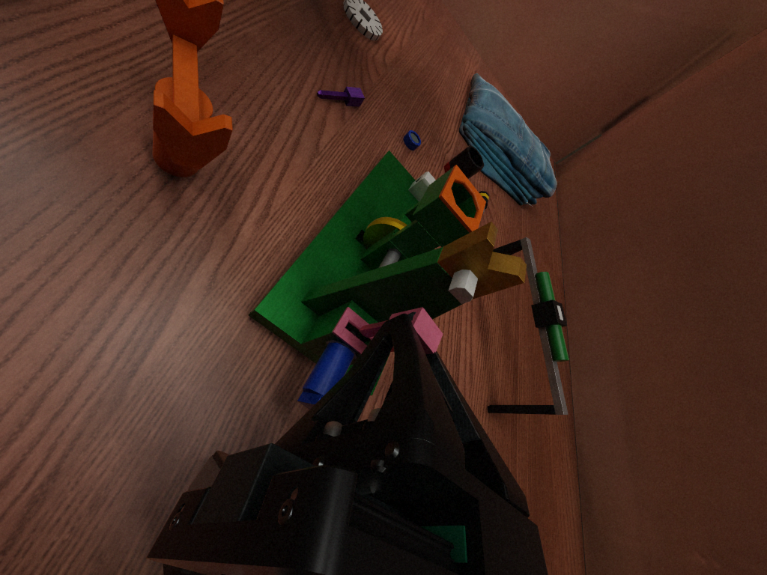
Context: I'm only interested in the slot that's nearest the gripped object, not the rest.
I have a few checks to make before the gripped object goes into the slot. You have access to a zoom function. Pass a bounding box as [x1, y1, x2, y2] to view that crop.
[320, 300, 440, 420]
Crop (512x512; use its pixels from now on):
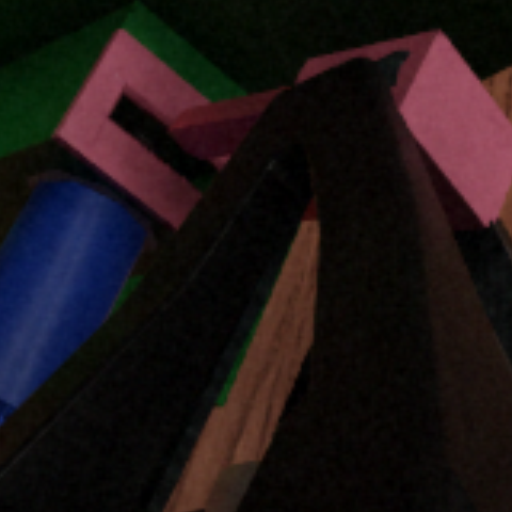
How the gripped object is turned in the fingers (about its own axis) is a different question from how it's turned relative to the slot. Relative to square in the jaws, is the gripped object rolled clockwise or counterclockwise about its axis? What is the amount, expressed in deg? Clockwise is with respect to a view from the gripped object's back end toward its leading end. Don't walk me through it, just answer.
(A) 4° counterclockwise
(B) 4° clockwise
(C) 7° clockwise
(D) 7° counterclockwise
C
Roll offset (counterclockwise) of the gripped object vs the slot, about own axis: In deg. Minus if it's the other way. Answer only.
-6
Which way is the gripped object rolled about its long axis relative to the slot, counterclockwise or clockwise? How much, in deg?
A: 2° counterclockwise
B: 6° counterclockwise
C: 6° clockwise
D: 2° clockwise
C
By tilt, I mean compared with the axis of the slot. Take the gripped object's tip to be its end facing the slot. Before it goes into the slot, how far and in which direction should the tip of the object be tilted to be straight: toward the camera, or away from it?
5° away from the camera
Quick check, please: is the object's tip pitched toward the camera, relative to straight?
Yes
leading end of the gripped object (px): (211, 169)
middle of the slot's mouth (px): (170, 144)
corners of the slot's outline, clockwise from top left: (127, 87), (228, 169), (213, 200), (110, 117)
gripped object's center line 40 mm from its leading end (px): (433, 135)
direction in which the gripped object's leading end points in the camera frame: [-0.69, 0.23, 0.69]
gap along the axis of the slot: 10.6 mm
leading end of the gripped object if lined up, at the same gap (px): (211, 131)
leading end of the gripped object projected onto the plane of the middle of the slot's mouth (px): (170, 181)
